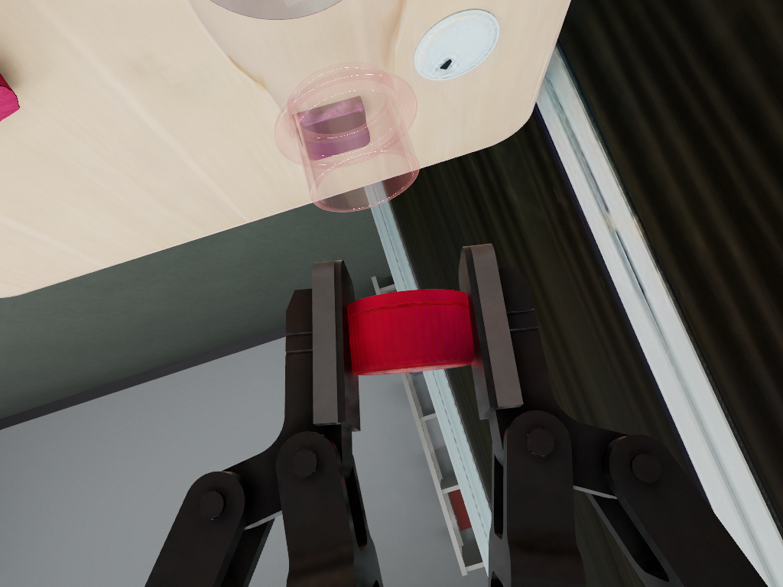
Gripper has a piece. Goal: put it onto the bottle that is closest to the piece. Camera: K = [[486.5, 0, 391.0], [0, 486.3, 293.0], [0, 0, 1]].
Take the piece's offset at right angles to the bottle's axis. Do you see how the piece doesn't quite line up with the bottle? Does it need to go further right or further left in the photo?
It needs to go further left.
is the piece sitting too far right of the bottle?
yes
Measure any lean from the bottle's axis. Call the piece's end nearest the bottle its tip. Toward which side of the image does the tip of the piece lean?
Right
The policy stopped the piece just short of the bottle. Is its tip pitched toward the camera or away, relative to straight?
Its tip is pitched toward the camera.
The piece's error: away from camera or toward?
Away from the camera.
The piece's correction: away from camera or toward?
Toward the camera.
